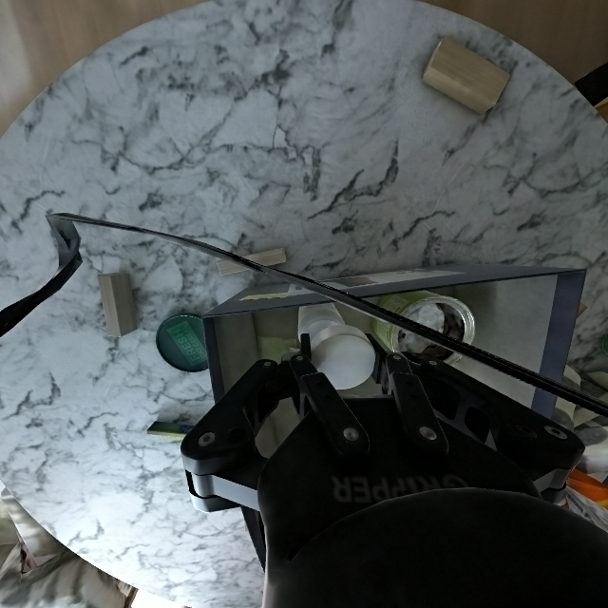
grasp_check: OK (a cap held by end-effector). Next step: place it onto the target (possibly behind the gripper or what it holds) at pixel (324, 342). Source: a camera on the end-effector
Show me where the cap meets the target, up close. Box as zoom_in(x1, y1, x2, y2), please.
zoom_in(270, 300, 380, 410)
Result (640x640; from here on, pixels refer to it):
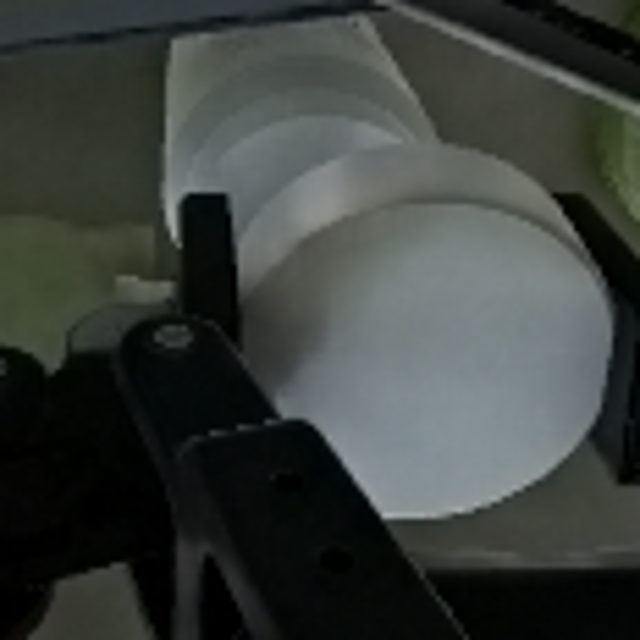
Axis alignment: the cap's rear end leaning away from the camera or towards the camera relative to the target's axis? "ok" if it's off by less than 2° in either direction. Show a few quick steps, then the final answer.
If it were straight, the cap would be seen about 30° from end-on
It's seen about 36° from end-on
Its rear end leans 36 - 30 = 6° away from the camera, so its leading end points towards the camera
Answer: Away
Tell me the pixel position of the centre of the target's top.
(318, 243)
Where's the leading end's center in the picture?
(403, 304)
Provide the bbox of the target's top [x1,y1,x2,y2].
[181, 113, 455, 366]
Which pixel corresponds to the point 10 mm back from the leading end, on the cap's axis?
(418, 353)
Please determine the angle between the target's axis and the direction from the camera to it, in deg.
27°
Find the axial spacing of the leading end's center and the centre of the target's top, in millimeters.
23.3 mm
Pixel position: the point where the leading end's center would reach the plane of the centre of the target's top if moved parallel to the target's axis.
(373, 226)
